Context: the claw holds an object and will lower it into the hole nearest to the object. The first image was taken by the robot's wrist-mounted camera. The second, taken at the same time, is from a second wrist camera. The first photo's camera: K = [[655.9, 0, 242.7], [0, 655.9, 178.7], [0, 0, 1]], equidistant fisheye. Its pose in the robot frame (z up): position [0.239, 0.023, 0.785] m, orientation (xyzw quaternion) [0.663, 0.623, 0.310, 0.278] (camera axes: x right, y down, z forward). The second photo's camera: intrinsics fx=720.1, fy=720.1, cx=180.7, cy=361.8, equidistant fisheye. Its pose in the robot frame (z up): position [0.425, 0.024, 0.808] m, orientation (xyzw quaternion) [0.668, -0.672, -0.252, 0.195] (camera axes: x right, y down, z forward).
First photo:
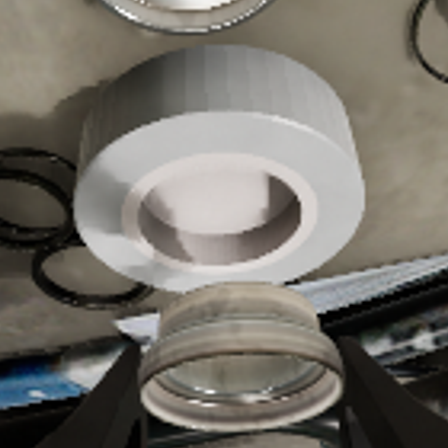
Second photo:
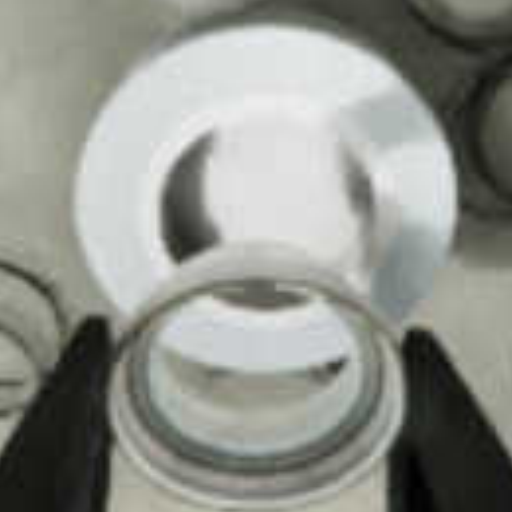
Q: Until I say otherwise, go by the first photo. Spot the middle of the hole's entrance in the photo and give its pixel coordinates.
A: [220, 220]
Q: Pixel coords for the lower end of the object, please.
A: [237, 322]
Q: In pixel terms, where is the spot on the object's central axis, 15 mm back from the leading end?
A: [241, 386]
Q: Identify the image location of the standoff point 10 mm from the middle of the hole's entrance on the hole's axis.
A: [221, 253]
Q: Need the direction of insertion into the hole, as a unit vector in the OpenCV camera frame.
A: [-0.06, -0.75, 0.65]
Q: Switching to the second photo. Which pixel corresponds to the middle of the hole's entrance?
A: [267, 219]
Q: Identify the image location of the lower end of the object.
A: [254, 337]
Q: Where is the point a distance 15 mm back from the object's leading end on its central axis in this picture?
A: [256, 401]
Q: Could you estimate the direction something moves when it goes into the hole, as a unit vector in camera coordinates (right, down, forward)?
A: [0.08, -0.60, 0.80]
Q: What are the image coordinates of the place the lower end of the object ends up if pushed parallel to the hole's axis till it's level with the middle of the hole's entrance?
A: [252, 242]
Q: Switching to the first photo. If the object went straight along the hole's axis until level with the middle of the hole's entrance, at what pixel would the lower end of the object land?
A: [229, 207]
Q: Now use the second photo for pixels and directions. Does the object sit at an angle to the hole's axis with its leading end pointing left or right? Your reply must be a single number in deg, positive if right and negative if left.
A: -1
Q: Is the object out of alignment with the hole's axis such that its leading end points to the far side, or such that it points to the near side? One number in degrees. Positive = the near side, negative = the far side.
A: 1
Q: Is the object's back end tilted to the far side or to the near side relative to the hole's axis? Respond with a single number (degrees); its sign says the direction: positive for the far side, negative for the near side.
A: 1
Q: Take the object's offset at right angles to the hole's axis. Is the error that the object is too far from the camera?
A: Yes
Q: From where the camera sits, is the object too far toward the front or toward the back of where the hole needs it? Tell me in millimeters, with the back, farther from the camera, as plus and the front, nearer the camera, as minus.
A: +4.8 mm
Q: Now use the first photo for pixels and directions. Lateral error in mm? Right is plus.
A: 2.6 mm
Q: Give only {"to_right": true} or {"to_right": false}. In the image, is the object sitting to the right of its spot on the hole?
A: {"to_right": true}
